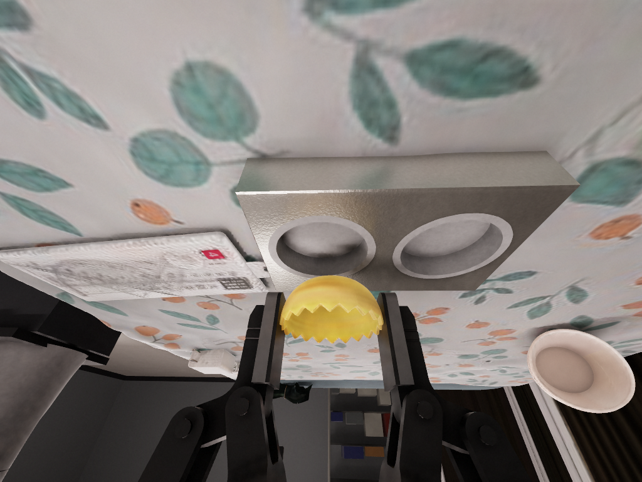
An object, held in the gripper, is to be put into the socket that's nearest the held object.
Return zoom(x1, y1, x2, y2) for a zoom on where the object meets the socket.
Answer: zoom(220, 170, 430, 380)
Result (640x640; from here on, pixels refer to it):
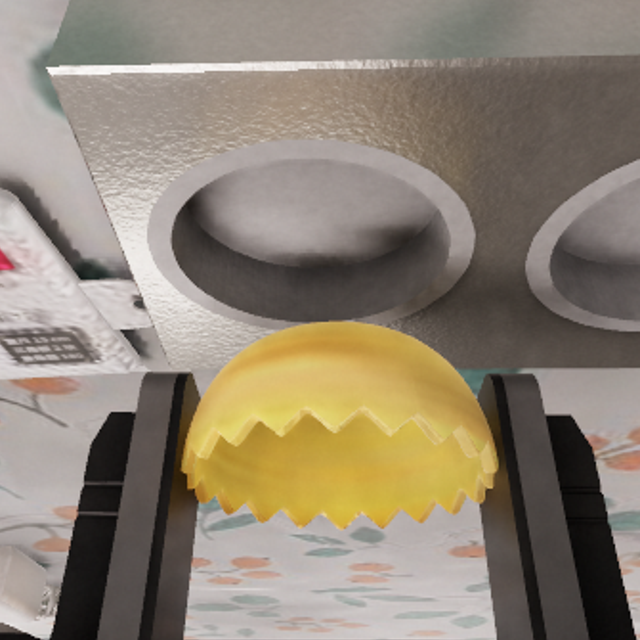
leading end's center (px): (337, 356)
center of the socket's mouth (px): (310, 252)
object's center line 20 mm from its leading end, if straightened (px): (338, 477)
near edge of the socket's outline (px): (308, 158)

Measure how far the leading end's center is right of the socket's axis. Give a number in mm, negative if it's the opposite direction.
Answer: 5

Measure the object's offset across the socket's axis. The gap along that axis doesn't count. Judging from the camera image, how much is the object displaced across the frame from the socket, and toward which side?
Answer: 5 mm toward the right
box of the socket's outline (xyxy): [171, 158, 450, 322]
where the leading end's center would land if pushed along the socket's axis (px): (337, 281)

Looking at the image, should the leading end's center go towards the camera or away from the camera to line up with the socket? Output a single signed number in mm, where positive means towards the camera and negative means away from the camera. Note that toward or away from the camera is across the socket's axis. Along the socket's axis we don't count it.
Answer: 9

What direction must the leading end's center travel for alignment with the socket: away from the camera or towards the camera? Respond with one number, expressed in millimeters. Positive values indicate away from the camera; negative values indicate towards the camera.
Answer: -9

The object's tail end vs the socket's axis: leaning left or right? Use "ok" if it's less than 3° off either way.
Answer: ok

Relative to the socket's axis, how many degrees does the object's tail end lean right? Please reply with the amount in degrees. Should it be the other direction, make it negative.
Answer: 0
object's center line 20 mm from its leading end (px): (338, 478)

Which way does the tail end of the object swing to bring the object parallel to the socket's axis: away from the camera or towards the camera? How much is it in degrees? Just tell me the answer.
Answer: towards, 1°
